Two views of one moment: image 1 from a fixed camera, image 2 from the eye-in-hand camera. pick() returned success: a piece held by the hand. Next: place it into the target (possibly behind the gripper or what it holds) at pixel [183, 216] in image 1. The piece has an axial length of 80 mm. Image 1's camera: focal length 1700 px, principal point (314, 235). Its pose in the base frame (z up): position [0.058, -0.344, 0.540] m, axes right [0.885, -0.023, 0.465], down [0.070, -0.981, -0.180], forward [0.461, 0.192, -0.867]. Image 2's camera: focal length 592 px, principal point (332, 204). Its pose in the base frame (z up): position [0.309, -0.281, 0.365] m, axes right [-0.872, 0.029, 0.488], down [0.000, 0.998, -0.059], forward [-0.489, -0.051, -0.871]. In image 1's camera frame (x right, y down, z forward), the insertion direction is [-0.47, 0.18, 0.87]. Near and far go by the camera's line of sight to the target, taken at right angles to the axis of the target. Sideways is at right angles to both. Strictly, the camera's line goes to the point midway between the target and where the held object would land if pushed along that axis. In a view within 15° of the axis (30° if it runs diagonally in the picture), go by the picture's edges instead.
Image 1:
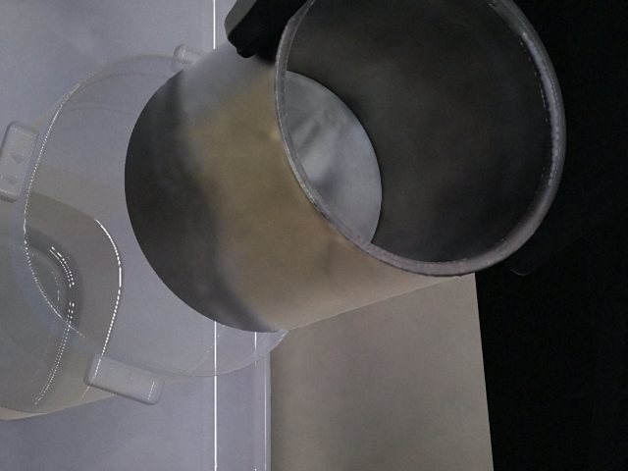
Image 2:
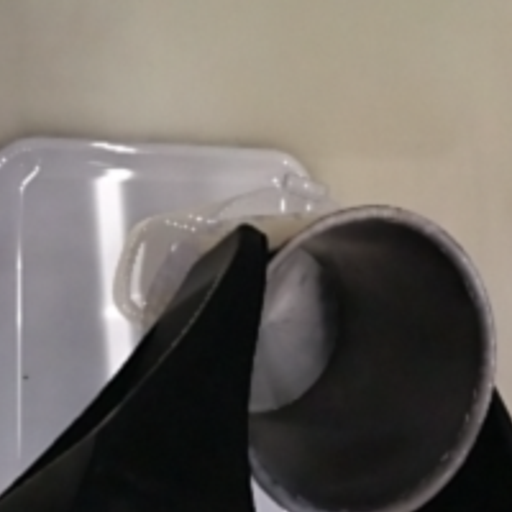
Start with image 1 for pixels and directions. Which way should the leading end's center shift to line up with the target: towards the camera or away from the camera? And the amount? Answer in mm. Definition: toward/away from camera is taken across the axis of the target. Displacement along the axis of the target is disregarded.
19.0 mm towards

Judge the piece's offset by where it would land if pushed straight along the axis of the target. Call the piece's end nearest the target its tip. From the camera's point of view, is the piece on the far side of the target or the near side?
The far side

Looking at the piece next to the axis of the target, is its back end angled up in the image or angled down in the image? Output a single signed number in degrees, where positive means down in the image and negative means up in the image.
-0.6

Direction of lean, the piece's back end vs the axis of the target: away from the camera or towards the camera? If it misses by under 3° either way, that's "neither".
neither

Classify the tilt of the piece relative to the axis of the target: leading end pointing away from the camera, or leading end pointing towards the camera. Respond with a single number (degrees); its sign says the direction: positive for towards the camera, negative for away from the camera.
0.4
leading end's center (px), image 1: (257, 191)
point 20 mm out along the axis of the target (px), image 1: (218, 199)
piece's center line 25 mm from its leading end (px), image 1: (304, 168)
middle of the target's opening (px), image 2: (290, 294)
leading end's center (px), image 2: (248, 319)
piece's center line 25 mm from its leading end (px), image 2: (278, 329)
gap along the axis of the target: 3.9 mm
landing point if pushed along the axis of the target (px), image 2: (243, 318)
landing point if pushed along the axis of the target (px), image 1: (250, 194)

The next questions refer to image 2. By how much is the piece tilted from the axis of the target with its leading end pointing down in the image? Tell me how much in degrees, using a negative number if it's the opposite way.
-0.7
